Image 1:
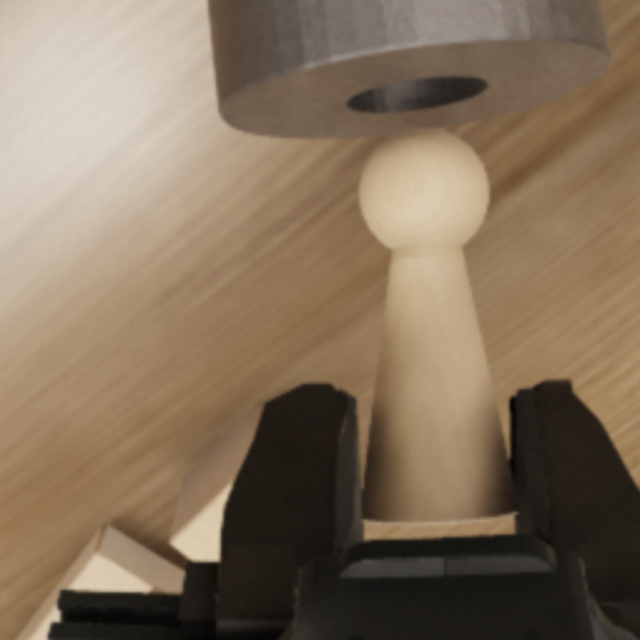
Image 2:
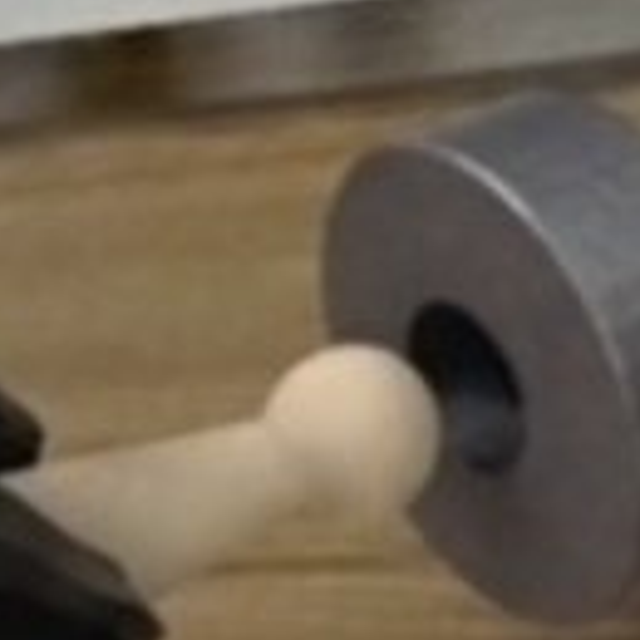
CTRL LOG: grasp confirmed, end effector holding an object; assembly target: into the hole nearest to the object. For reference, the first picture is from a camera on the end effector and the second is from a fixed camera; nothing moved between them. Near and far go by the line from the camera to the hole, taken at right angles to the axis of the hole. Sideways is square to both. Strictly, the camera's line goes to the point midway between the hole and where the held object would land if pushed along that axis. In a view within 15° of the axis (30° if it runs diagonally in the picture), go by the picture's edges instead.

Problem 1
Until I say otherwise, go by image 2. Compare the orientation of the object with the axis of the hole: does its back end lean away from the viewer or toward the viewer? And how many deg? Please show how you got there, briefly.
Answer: If it were straight, the object would be seen about 62° from end-on
It's seen about 66° from end-on
Its back end leans 66 - 62 = 4° away from the viewer, so its leading end points toward the viewer
=> away, 4°
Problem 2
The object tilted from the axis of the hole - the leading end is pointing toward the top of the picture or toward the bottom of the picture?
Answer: down
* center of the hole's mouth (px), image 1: [417, 95]
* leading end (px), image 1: [421, 129]
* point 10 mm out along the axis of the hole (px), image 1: [426, 157]
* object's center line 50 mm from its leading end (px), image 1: [436, 448]
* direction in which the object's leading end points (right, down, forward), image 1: [-0.05, -0.97, 0.24]
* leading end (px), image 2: [426, 402]
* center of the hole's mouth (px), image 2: [464, 388]
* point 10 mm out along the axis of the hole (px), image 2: [397, 423]
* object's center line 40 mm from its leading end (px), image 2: [93, 544]
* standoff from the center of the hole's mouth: 5.6 mm
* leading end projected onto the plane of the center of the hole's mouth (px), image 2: [463, 384]
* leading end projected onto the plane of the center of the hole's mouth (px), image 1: [416, 94]
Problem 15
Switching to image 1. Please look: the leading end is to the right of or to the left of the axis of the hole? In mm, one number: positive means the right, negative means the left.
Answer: -0.2
